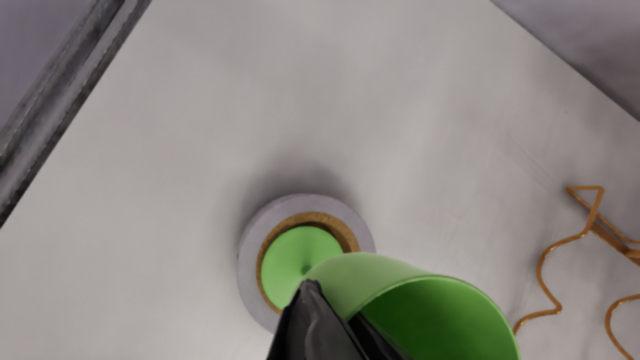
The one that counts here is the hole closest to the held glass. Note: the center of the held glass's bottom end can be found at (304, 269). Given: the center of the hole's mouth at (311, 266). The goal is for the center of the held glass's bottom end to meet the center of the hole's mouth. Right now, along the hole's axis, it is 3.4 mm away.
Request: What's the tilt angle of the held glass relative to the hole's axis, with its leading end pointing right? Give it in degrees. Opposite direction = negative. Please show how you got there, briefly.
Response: Leading end at (304, 269)
50 mm back along its center line: (321, 288)
If it were straight, that would be at (319, 287)
The difference has a component of 1.5 px right
At about 1.36 px/mm, that's 1.5 / 1.36 = 1.1 mm
Its rear end leans asin(1.1 / 50) = 1° that way, so its leading end points left
Final answer: -1

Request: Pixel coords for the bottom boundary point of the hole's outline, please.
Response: (311, 311)

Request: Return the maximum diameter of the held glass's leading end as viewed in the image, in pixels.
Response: 90 px

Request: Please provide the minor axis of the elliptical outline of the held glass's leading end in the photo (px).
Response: 81 px

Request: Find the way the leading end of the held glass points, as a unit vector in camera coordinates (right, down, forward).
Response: [-0.29, 0.04, 0.96]

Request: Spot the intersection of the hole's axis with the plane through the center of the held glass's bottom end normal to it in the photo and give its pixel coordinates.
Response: (312, 267)

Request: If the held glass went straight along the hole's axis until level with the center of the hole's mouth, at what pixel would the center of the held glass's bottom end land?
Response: (303, 268)

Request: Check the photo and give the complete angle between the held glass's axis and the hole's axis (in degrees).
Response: 1°
